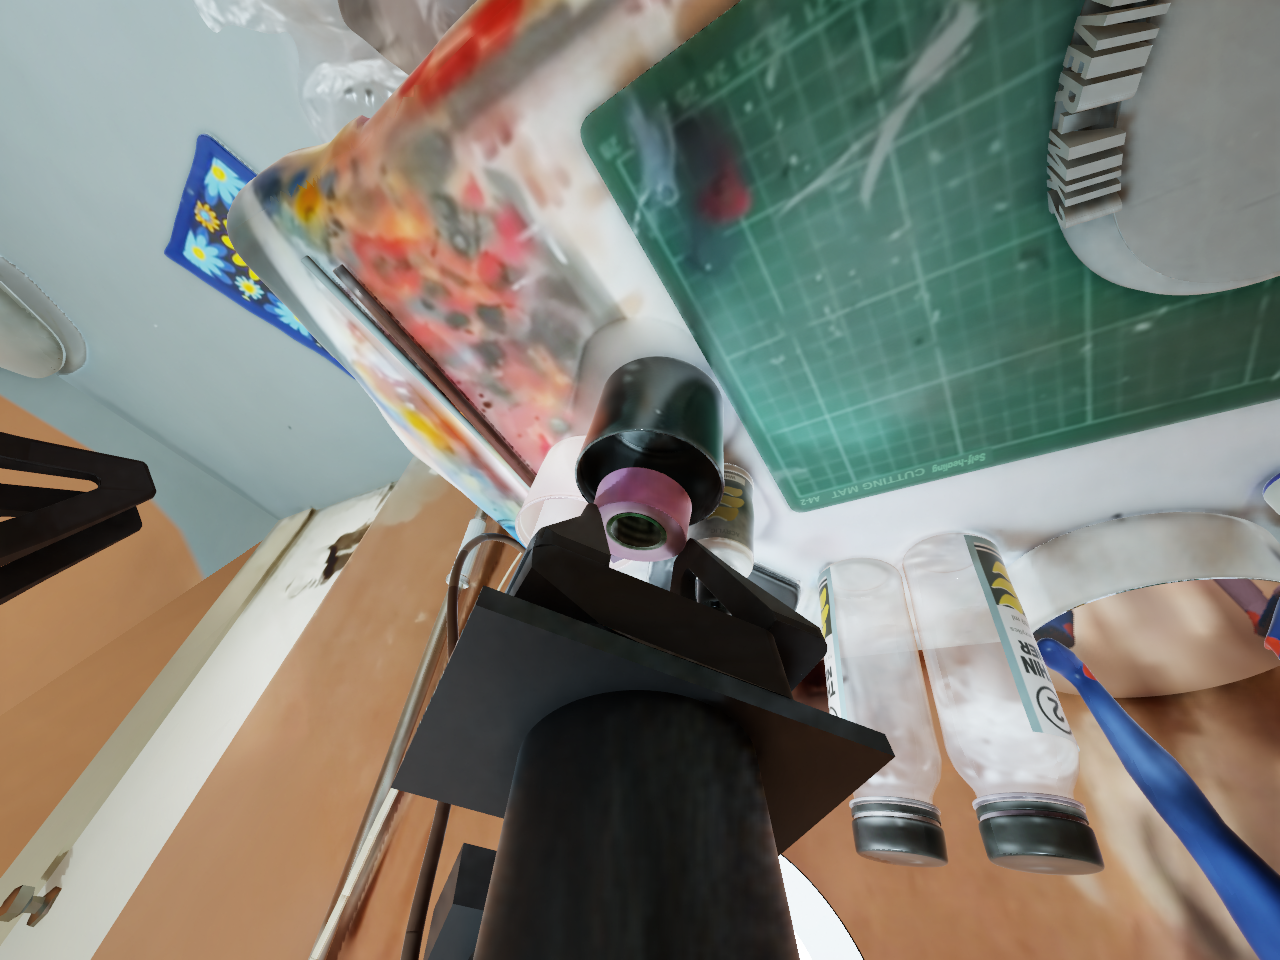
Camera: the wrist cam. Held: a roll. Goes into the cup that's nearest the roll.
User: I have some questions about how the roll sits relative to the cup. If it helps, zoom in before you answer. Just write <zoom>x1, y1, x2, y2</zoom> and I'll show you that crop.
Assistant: <zoom>510, 380, 760, 630</zoom>
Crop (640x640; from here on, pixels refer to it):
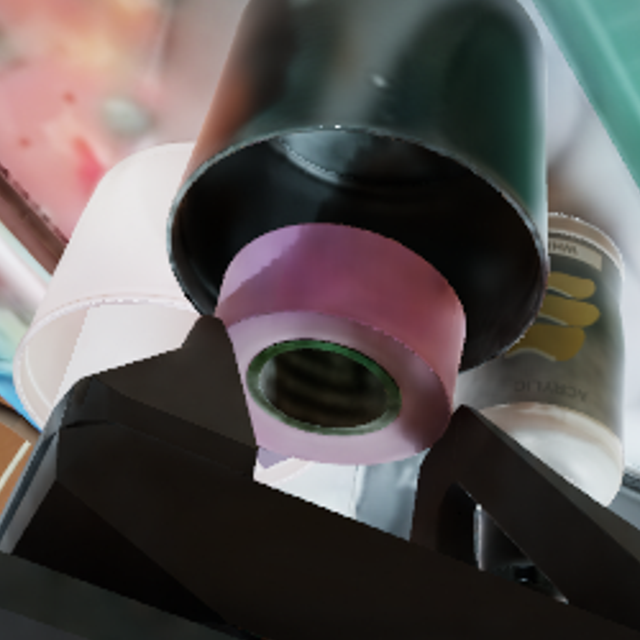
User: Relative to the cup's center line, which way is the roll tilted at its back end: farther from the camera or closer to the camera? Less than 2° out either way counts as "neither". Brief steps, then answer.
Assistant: Leading end at (342, 308)
10 mm back along its center line: (332, 354)
If it were straight, that would be at (334, 354)
The difference has a component of 0.5 px farther from the camera
At about 3.71 px/mm, that's 0.5 / 3.71 = 0.1 mm
Its back end leans asin(0.1 / 10) = 1° that way, so its leading end points closer to the camera
Answer: neither
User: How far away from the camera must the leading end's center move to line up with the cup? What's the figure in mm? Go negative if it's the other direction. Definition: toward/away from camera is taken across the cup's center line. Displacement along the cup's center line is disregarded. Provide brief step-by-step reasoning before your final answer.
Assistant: Leading end at (342, 308), cup at (353, 270)
Gap along the axis ≈ 4.4 mm
Pushed straight in, it lands at (346, 289)
Its miss has a component of 19.8 px farther from the camera
Scale that way ≈ 3.84 px/mm
Offset = 19.8 / 3.84 = 5.2 mm
Answer: -5.2
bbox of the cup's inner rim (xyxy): [172, 132, 540, 383]
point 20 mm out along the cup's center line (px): (337, 363)
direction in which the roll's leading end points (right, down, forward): [0.17, -0.74, 0.66]
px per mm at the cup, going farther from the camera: 3.9
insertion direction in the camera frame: [0.14, -0.73, 0.67]
